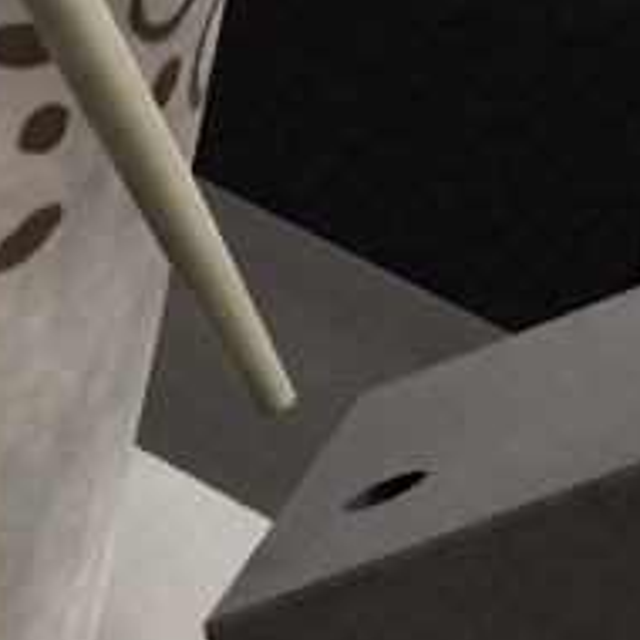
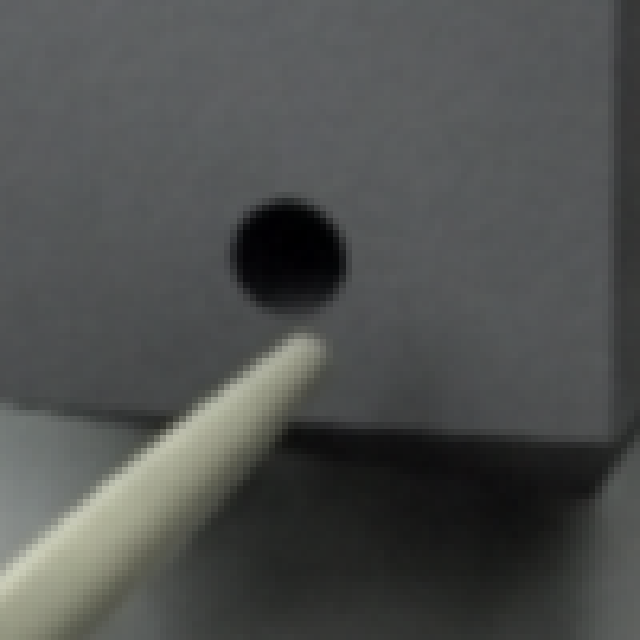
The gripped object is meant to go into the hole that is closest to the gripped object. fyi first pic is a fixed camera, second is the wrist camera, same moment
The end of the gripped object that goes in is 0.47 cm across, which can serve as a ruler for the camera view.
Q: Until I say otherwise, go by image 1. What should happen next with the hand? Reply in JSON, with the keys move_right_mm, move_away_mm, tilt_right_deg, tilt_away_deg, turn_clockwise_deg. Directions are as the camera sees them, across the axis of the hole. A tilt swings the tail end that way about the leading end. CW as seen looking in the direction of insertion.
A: {"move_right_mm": 4.3, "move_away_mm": 2.2, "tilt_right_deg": 4, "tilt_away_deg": -7, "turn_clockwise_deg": 0}
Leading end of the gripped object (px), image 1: (280, 411)
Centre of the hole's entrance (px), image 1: (384, 491)
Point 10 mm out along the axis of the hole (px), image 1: (326, 362)
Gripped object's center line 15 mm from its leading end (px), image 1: (179, 217)
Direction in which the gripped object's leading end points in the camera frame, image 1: [0.46, 0.89, 0.03]
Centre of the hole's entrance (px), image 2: (288, 258)
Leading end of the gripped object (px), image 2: (309, 357)
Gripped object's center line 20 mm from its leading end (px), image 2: (172, 486)
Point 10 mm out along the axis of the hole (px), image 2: (241, 298)
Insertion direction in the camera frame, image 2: [0.36, -0.23, 0.90]
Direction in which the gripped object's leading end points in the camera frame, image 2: [0.44, -0.31, 0.84]
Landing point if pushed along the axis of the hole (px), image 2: (348, 321)
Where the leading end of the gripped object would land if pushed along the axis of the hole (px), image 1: (330, 522)
